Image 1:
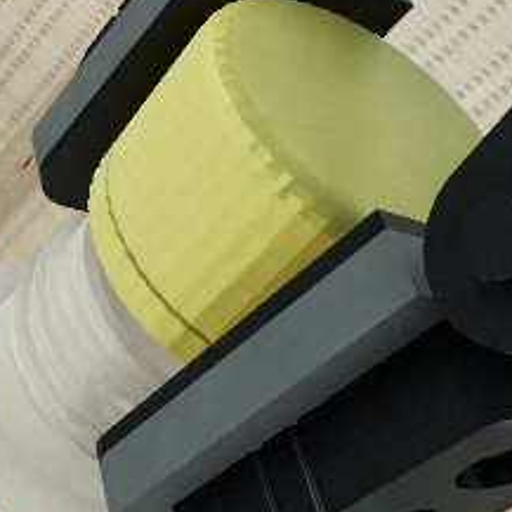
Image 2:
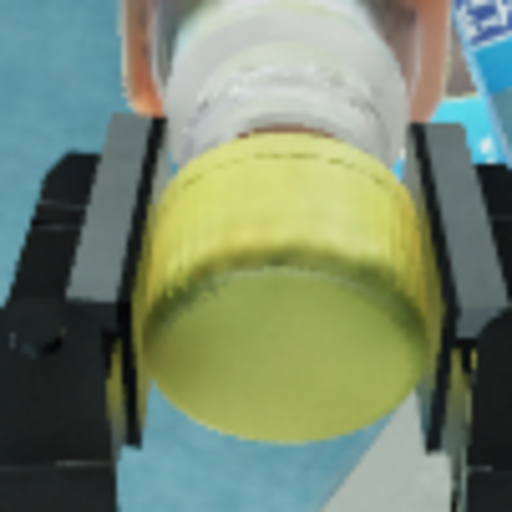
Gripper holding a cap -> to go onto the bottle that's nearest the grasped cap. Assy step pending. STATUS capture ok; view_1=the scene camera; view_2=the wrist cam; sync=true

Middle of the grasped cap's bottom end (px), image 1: [228, 262]
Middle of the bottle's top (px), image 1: [185, 298]
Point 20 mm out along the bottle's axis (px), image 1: [329, 177]
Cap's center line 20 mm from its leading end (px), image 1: [360, 123]
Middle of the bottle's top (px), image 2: [286, 199]
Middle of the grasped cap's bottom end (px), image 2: [286, 229]
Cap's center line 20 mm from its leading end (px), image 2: [286, 357]
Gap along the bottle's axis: 6.5 mm
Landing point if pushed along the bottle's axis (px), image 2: [286, 199]
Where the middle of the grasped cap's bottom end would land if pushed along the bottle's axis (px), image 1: [185, 299]
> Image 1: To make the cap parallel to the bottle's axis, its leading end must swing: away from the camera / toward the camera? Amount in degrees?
Toward, 7°
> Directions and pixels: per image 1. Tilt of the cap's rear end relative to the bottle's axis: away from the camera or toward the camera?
Toward
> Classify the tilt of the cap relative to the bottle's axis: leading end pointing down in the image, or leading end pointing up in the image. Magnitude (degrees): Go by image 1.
Down, 5°
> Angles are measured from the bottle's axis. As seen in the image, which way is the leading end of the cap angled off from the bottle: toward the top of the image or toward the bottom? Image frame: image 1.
bottom
